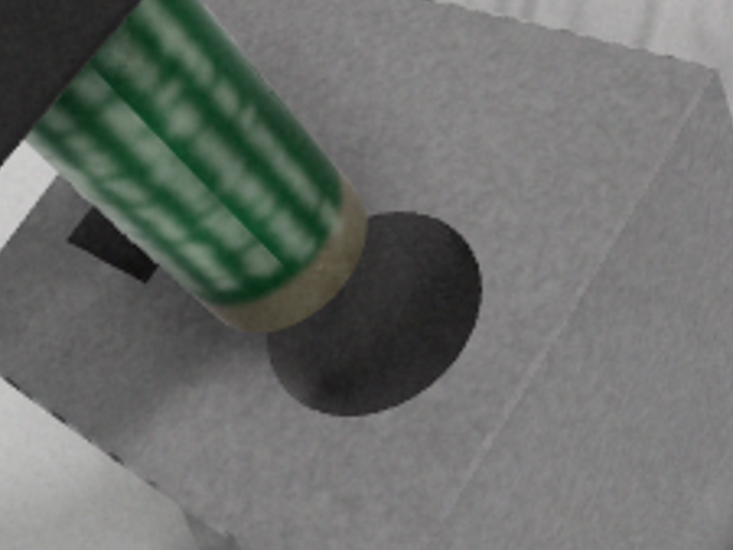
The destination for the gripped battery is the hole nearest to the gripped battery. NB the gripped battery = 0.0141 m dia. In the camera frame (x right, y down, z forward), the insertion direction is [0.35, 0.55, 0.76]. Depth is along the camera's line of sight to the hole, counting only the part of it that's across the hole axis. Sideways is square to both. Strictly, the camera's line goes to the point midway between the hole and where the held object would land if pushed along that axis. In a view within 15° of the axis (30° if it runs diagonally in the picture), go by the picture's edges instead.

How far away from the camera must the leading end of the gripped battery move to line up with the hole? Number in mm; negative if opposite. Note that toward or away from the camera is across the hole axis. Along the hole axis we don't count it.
-5.3
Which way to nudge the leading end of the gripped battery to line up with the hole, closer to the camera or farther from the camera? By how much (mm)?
closer, 5.3 mm
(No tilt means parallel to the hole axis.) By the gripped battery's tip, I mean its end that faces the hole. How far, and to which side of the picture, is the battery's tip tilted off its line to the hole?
2° to the right
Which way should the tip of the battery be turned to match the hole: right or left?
Left
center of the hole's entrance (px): (370, 309)
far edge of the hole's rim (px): (314, 245)
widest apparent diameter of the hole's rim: 234 px
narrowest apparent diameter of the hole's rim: 181 px
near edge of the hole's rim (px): (435, 382)
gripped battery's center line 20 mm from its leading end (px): (135, 93)
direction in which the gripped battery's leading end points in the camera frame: [0.39, 0.53, 0.75]
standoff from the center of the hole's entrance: 4.7 mm
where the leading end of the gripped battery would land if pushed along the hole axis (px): (316, 286)
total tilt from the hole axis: 2°
